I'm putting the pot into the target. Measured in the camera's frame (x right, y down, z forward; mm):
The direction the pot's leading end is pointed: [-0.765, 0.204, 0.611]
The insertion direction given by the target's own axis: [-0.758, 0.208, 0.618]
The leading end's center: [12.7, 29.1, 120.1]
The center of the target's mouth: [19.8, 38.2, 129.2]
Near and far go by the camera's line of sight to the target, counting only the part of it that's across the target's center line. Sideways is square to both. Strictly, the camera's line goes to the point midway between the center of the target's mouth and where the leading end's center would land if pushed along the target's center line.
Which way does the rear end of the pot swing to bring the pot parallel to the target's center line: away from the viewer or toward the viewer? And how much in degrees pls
0.5 degrees toward
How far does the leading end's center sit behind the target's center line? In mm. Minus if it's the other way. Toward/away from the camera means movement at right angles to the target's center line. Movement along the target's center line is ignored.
-13
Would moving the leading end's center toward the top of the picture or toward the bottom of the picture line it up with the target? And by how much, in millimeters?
7 mm down
